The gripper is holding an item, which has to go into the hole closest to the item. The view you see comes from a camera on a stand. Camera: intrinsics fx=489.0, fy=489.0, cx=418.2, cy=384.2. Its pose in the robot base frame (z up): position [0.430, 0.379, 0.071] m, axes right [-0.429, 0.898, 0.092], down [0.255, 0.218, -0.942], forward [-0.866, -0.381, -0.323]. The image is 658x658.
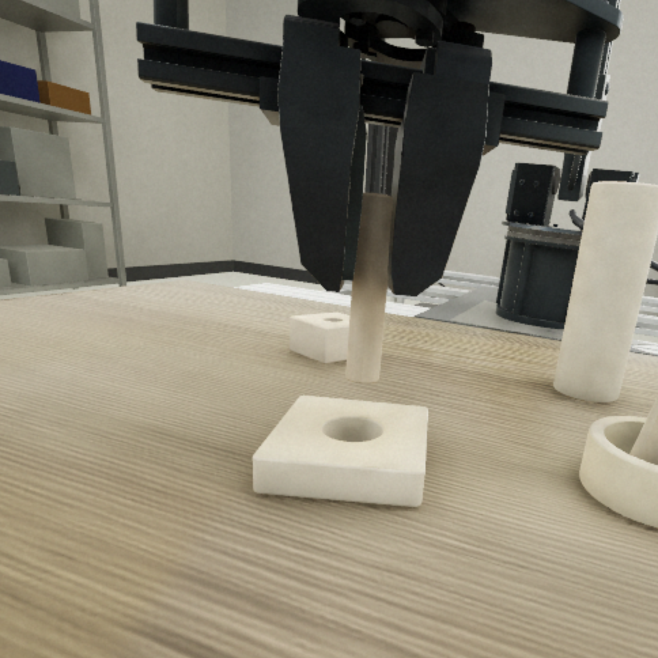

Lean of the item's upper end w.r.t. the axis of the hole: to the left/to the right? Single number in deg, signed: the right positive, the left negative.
+1
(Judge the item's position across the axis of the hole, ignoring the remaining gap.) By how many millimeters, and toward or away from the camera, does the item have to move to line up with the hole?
6.7 mm away from the camera.
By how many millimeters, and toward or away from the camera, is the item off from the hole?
6.7 mm toward the camera.
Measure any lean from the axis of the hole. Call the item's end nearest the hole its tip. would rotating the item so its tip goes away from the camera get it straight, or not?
yes
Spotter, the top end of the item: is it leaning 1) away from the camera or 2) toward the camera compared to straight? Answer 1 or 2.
1
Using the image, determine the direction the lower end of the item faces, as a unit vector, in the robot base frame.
[0.06, 0.01, -1.00]
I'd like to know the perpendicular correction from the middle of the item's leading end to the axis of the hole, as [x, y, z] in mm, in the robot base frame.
[-4.7, -5.0, 0.0]
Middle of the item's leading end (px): x=362, y=379
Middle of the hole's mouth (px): x=352, y=427
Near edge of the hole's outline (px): x=351, y=441
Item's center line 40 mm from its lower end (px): x=374, y=223
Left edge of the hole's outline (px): x=321, y=426
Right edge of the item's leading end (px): x=378, y=381
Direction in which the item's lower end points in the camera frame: [-0.11, 0.96, 0.26]
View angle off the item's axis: 75 degrees
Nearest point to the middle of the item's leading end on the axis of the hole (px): x=355, y=371
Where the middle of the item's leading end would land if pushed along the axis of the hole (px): x=358, y=437
